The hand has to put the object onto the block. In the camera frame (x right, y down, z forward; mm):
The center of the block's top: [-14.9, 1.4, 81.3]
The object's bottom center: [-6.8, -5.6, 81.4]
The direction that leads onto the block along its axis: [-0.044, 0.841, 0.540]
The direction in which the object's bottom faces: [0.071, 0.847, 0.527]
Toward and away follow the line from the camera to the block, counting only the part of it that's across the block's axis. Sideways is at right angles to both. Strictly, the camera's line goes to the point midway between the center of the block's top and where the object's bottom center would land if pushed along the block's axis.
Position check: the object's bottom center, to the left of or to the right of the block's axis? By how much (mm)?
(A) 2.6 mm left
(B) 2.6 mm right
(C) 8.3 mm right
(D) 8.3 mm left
C
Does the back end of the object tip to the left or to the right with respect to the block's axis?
left
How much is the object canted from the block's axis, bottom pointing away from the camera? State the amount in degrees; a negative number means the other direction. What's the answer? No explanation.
-2
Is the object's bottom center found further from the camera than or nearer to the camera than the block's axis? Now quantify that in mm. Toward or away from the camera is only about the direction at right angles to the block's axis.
2.8 mm further
